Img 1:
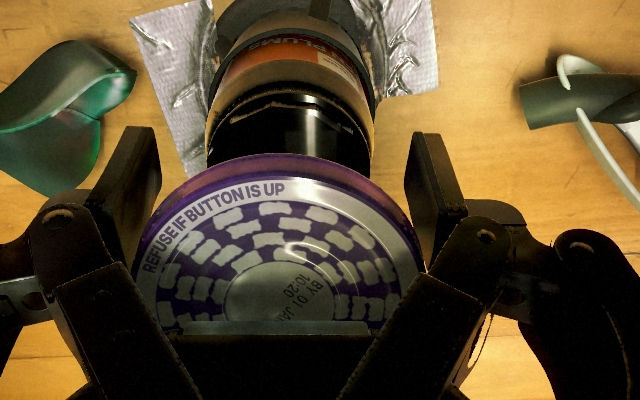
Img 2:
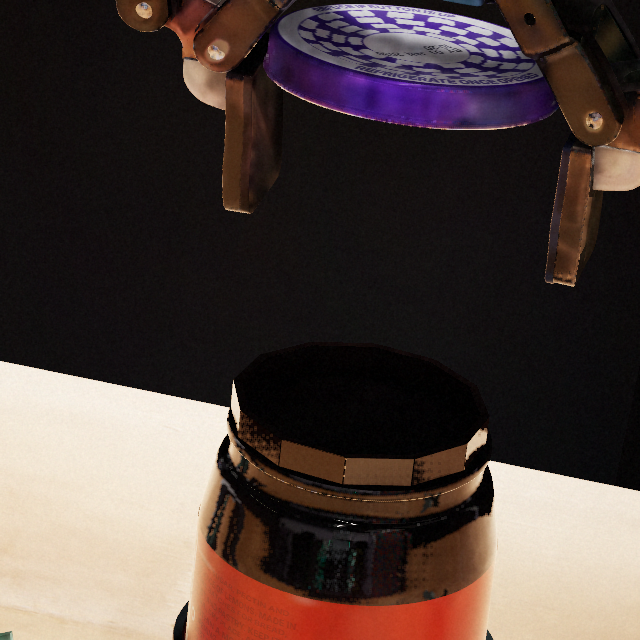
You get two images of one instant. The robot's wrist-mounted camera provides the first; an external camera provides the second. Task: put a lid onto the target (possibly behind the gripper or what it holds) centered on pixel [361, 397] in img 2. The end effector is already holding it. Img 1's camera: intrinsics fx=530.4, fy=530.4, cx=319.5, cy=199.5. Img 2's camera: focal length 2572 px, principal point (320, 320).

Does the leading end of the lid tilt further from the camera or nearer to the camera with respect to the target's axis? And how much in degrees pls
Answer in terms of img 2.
4° nearer
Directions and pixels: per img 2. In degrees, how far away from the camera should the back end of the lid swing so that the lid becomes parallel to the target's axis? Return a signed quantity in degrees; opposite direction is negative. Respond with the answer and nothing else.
-4
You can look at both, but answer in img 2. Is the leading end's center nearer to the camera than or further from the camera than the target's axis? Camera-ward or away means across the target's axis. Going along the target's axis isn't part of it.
further
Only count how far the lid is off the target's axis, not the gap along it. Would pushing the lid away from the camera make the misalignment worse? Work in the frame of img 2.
Yes
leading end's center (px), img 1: (281, 286)
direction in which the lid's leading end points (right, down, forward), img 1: [-0.03, -0.43, 0.90]
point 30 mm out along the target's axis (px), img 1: (285, 227)
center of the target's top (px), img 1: (287, 183)
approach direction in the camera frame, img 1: [-0.03, -0.50, 0.87]
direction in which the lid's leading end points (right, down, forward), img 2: [-0.12, 0.92, 0.37]
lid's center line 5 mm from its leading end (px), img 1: (280, 299)
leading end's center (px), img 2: (411, 82)
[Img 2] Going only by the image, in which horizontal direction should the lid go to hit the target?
Leftward
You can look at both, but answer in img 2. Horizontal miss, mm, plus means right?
3.2 mm
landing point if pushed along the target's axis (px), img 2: (377, 377)
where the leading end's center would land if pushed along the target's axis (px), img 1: (288, 153)
